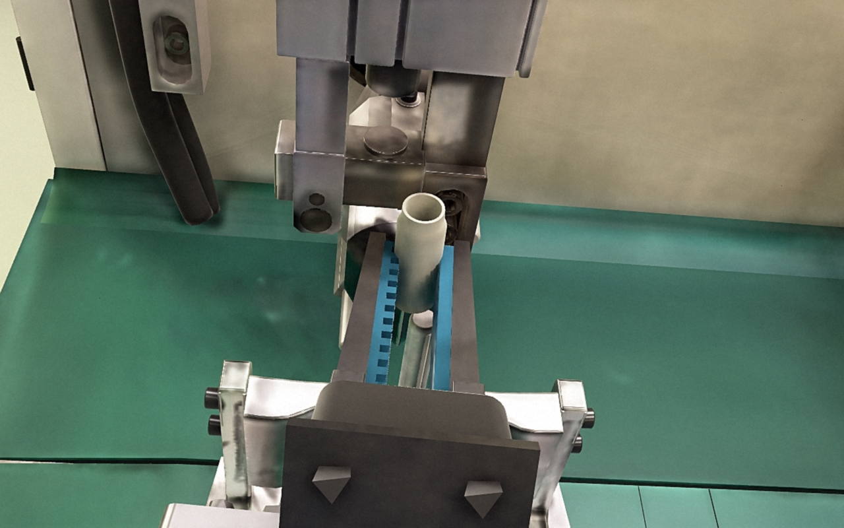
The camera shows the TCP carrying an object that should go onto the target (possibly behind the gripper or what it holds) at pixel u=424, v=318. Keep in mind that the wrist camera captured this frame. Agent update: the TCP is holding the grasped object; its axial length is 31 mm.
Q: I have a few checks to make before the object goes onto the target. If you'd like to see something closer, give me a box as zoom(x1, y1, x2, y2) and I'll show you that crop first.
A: zoom(310, 200, 470, 360)
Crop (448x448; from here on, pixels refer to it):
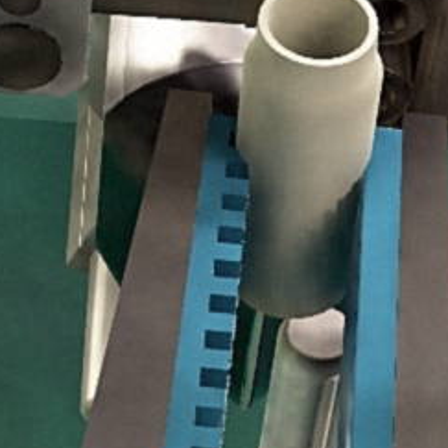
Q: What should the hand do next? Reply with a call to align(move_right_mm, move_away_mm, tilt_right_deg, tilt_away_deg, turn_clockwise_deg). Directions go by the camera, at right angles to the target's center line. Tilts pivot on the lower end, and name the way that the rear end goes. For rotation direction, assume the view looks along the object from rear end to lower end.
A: align(3.7, -1.4, 2, 2, 0)
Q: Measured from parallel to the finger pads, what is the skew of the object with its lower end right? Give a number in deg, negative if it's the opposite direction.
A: 0
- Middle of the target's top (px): [321, 331]
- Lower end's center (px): [288, 271]
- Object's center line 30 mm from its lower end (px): [317, 26]
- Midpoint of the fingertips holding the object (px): [298, 189]
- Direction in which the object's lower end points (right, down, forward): [-0.08, 0.65, 0.75]
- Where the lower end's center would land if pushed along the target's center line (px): [282, 312]
